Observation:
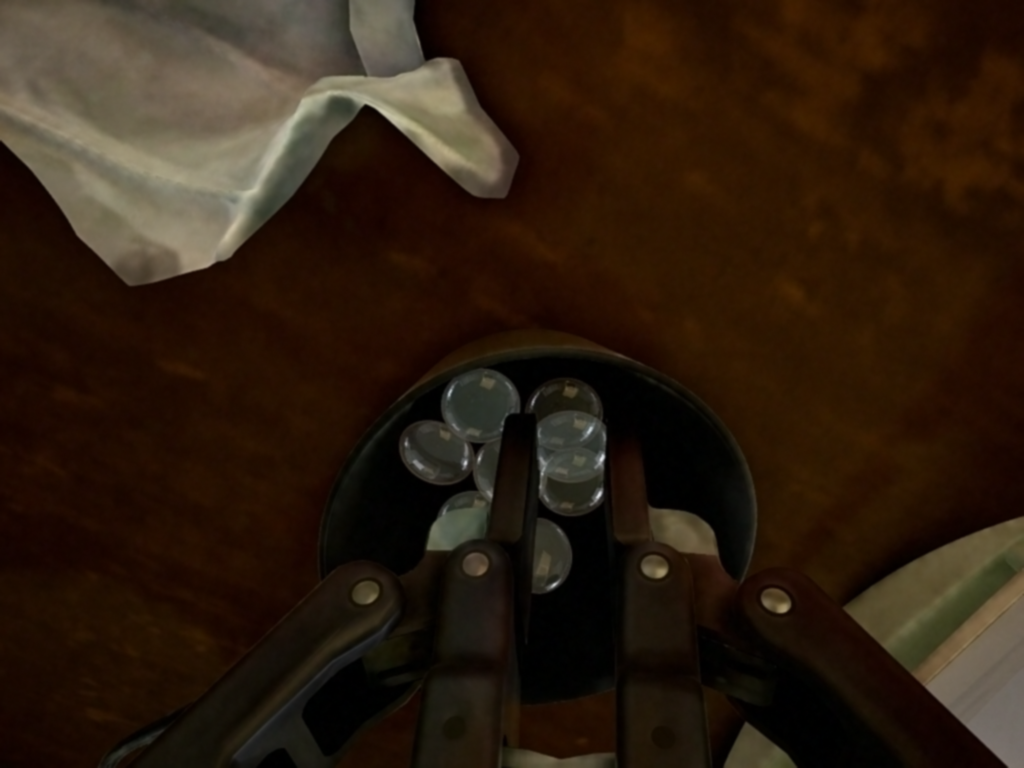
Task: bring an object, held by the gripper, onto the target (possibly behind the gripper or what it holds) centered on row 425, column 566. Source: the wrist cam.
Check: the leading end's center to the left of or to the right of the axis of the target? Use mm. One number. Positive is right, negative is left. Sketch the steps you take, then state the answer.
Leading end at (571, 437), target at (566, 425)
Gap along the axis ≈ 5.3 mm
Pushed straight on, it lands at (568, 427)
Its miss has a component of 1.4 px right
Scale that way ≈ 4.22 px/mm
Offset = 1.4 / 4.22 = 0.3 mm
Answer: 0.3

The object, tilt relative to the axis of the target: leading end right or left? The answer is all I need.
Right

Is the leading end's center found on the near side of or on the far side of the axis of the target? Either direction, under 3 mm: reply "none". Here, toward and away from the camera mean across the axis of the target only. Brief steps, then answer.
Leading end at (571, 437), target at (566, 425)
Gap along the axis ≈ 5.3 mm
Pushed straight on, it lands at (568, 427)
Its miss has a component of 2.0 px to the far side
Scale that way ≈ 3.74 px/mm
Offset = 2.0 / 3.74 = 0.5 mm
Answer: none

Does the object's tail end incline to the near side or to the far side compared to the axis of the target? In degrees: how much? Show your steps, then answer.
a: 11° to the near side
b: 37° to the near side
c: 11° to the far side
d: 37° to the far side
If it were straight, the object would be seen about 29° from end-on
It's seen about 40° from end-on
Its tail end leans 40 - 29 = 11° to the far side, so its leading end points to the near side
Answer: c

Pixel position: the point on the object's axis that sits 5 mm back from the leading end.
(570, 451)

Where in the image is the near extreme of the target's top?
(560, 404)

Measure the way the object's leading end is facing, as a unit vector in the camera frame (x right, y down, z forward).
[0.09, -0.58, 0.81]

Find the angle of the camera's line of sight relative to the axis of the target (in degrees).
28°

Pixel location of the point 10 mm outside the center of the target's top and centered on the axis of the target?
(571, 445)
